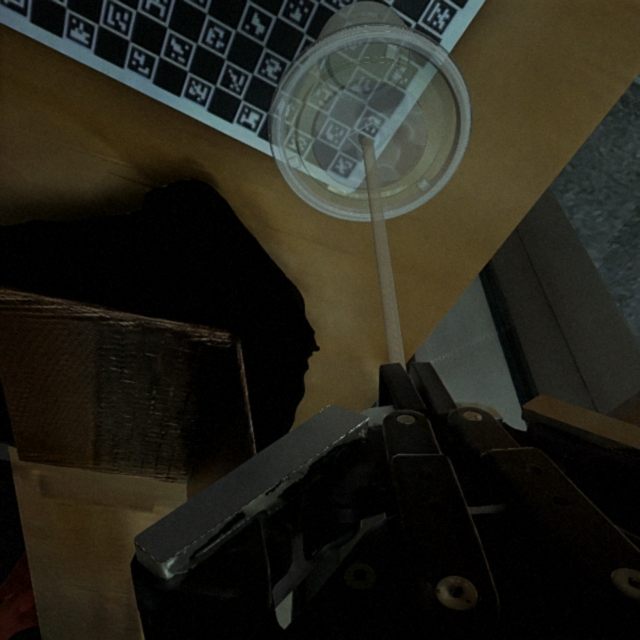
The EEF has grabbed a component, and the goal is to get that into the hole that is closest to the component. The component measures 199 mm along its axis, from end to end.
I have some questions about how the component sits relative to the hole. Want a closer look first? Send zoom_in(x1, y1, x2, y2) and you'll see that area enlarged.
zoom_in(320, 100, 420, 200)
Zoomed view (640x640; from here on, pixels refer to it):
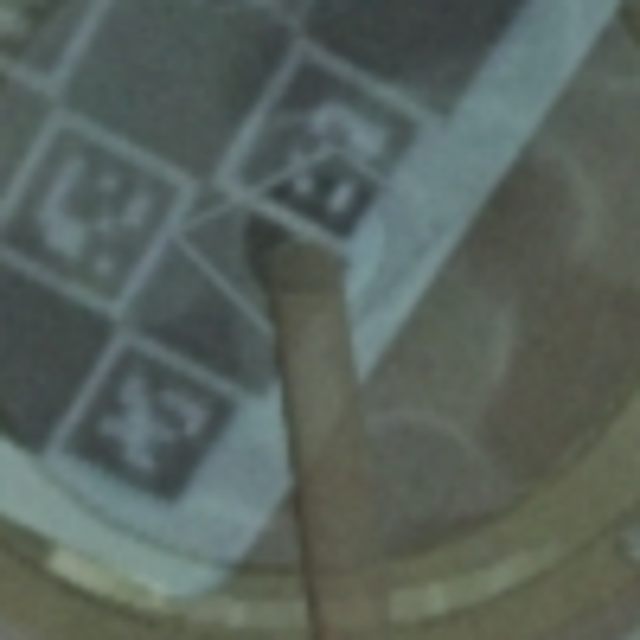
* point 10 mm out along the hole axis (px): (308, 323)
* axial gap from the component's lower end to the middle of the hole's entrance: 1.3 mm
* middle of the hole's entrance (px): (301, 262)

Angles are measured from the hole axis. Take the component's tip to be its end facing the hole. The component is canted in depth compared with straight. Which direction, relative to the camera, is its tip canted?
Toward the camera

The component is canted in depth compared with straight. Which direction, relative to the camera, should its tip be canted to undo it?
Away from the camera
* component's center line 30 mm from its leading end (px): (339, 539)
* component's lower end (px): (303, 267)
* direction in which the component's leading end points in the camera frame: [-0.04, -0.85, 0.52]
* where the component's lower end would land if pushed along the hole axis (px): (302, 259)

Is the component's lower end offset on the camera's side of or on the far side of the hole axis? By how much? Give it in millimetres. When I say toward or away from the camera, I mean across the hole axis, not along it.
camera's side, 0.2 mm
